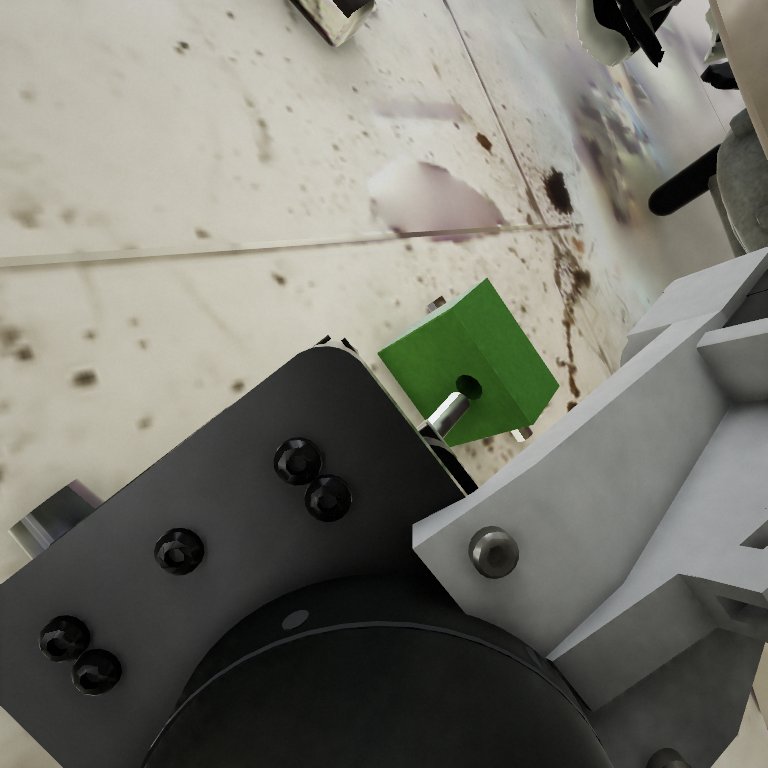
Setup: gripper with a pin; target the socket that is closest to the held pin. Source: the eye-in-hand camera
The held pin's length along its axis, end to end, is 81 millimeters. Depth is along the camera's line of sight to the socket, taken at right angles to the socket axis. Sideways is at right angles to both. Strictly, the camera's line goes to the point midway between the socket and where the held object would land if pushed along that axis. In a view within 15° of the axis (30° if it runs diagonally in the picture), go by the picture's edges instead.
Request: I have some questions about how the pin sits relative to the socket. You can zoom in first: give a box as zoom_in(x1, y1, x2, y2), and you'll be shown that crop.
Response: zoom_in(400, 350, 500, 450)
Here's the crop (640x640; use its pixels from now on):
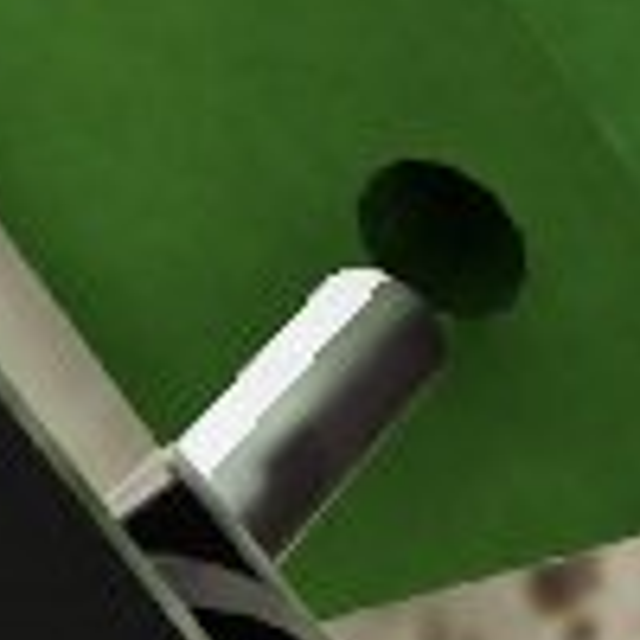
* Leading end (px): [384, 327]

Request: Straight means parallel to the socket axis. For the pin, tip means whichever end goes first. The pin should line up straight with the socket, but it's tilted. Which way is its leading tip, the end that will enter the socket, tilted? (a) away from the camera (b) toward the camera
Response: b

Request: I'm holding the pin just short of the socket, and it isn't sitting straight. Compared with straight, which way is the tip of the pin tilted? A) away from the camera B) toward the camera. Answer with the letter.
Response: B
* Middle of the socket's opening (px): [440, 240]

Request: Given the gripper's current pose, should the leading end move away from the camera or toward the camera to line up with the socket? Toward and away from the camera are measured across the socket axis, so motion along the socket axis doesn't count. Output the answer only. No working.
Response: Toward

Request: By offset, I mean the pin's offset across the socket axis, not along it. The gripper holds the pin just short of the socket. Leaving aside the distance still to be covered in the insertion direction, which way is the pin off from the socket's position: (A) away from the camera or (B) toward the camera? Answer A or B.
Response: A
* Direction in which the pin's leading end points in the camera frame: [0.60, -0.56, 0.57]
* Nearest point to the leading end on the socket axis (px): [429, 253]
